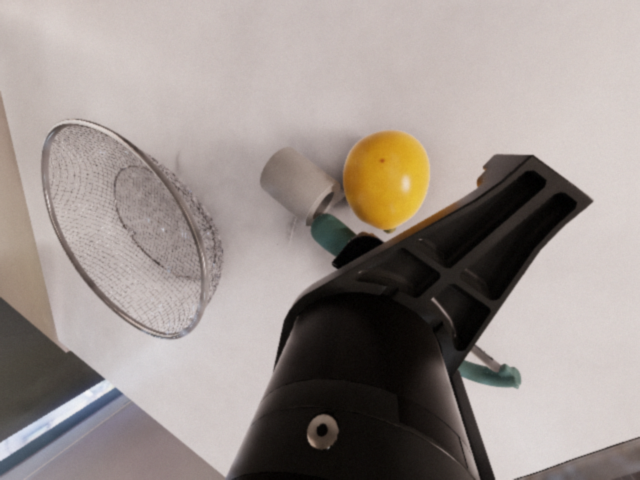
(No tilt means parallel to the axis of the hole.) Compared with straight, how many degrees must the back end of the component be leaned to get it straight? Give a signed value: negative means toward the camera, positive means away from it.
+1.6°
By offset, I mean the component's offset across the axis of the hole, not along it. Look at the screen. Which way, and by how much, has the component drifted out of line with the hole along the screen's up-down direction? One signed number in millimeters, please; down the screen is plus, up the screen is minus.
+13 mm
